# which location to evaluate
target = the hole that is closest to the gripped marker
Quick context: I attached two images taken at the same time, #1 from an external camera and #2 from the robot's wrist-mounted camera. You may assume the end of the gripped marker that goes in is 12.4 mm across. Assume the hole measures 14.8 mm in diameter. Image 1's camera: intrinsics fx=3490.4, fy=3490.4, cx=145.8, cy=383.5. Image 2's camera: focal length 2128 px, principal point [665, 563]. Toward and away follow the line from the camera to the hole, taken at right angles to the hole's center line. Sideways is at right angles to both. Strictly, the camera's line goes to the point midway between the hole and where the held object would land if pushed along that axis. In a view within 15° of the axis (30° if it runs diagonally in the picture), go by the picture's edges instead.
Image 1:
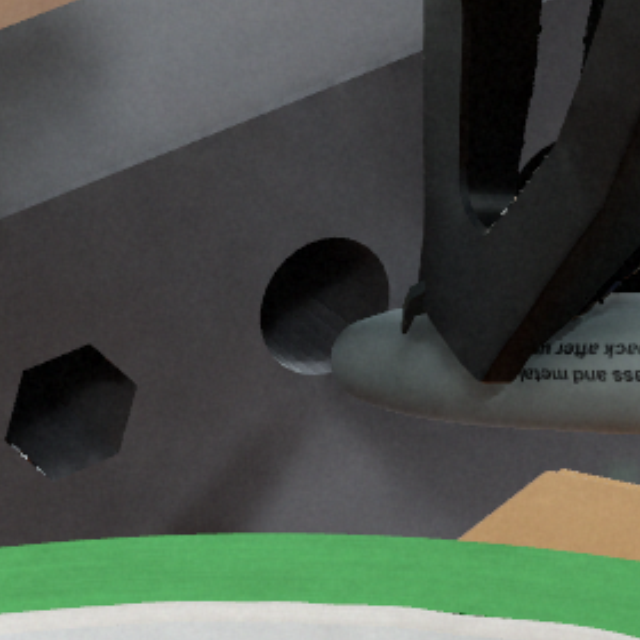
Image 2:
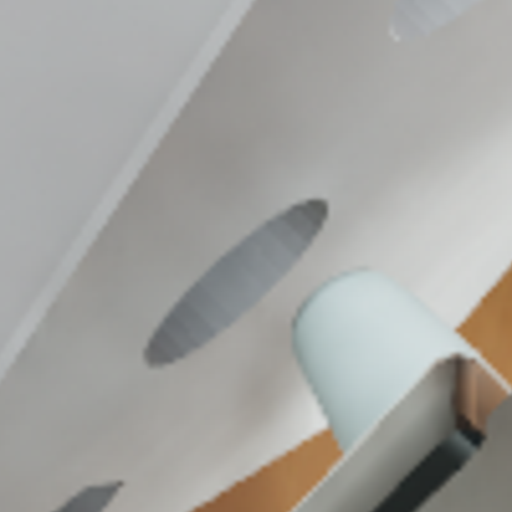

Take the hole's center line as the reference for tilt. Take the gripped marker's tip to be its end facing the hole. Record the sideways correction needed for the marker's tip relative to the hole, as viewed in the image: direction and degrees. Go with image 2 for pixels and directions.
Left, 5.2°
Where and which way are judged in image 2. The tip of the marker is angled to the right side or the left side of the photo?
It is angled to the right side.
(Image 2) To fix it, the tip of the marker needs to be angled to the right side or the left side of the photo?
It needs to be angled to the left side.
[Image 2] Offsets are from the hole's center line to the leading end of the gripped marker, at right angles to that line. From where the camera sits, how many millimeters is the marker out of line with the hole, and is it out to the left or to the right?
3.5 mm, to the right
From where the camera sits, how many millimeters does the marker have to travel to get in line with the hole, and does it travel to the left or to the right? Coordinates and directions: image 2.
3.5 mm, to the left
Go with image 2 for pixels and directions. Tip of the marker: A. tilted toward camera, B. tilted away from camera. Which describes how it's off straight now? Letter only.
B
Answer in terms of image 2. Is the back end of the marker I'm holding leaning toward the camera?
Yes.
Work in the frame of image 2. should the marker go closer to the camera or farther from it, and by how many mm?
closer to the camera, 3.6 mm
